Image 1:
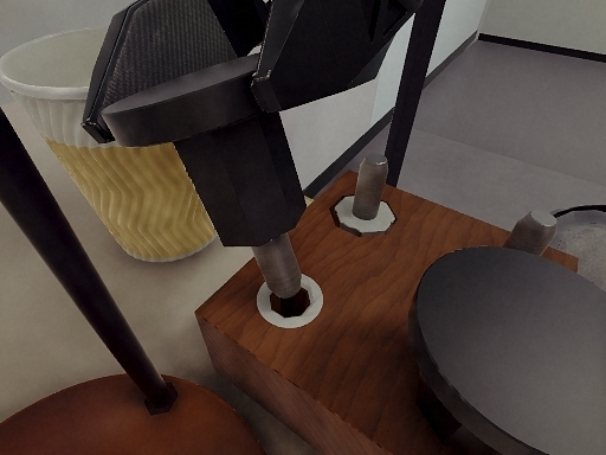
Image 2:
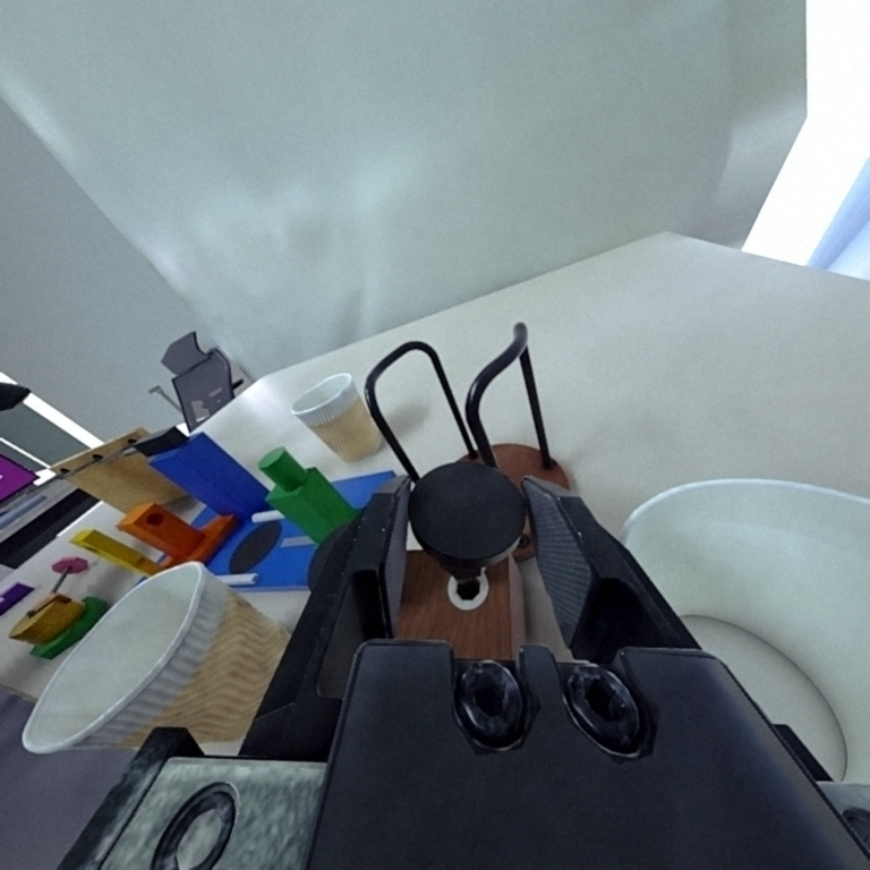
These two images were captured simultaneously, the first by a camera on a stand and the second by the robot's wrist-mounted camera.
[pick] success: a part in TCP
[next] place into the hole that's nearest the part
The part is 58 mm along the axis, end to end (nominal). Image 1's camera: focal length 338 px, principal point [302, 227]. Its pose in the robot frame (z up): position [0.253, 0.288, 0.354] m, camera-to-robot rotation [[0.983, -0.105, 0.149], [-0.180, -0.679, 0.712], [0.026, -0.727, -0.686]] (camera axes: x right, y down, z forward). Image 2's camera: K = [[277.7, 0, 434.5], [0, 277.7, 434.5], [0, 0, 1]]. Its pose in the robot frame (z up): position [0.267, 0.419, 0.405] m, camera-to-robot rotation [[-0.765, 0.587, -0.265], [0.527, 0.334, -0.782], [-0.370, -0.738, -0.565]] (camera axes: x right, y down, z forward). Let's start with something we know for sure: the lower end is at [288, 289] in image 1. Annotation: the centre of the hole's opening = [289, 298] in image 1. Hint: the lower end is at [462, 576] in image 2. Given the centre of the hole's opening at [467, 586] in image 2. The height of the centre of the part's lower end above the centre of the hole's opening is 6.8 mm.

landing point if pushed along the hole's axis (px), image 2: [466, 582]
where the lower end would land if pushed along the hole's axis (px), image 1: [288, 303]
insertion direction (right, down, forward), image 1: [-0.03, 0.73, 0.69]
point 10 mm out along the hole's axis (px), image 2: [461, 577]
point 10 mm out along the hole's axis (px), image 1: [289, 277]
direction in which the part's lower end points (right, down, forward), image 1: [0.26, 0.81, 0.52]
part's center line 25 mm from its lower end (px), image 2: [463, 550]
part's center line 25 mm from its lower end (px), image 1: [259, 216]
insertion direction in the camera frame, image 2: [0.37, 0.74, 0.56]

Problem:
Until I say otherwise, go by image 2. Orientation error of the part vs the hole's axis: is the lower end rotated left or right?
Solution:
left

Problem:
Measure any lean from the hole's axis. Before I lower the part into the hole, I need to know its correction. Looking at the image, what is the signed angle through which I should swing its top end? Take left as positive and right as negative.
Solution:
19°
